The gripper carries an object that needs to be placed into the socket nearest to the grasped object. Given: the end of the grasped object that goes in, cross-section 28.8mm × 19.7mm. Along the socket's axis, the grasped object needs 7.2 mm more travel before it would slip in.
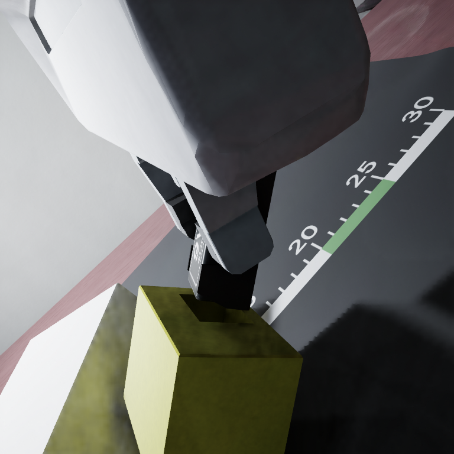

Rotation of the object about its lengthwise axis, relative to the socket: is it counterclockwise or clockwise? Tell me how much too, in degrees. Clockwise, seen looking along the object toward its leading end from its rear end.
Clockwise, 8.0°
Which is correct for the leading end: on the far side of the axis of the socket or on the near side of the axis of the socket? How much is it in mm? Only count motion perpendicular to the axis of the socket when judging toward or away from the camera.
Near side, 7 mm
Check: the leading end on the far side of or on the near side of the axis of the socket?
Near side
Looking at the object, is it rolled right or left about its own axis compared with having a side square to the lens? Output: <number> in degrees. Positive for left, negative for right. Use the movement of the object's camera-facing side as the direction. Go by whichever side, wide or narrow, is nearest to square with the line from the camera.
-13.3
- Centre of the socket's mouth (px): (214, 307)
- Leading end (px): (216, 294)
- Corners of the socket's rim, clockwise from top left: (178, 293), (227, 296), (254, 323), (199, 321)
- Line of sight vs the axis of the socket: 71.8°
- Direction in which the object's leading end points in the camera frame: [-0.18, 0.97, 0.18]
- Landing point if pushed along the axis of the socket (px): (213, 313)
